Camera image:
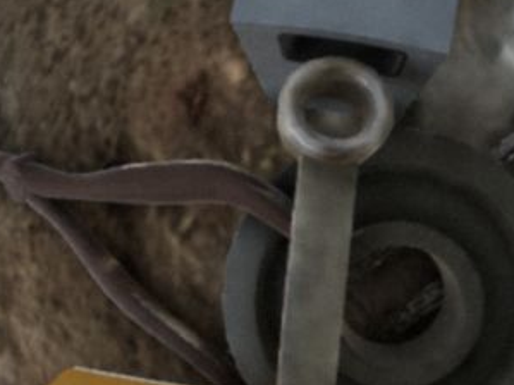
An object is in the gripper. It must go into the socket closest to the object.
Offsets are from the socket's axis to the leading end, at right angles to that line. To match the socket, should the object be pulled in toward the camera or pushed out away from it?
Pushed out
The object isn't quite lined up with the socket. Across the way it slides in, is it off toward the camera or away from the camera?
toward
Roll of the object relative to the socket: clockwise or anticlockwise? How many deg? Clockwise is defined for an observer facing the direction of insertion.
clockwise, 8°
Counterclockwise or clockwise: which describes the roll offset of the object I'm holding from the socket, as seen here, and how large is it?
Clockwise, 8°.
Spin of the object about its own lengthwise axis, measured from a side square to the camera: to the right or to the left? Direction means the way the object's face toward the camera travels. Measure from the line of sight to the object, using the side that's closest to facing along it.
right
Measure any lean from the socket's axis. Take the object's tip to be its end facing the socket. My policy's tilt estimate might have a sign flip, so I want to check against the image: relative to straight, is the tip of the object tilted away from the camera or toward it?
The tip is tilted away from the camera.
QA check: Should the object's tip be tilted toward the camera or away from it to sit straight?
The tip should be tilted 8° toward the camera.
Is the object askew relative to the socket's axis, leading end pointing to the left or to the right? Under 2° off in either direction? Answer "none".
left
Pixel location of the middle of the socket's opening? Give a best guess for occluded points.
(342, 55)
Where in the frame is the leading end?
(337, 67)
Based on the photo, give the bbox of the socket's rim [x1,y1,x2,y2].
[282, 33, 404, 76]
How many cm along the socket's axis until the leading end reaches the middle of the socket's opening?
0.46 cm
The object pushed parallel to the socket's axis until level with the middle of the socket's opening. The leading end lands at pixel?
(340, 51)
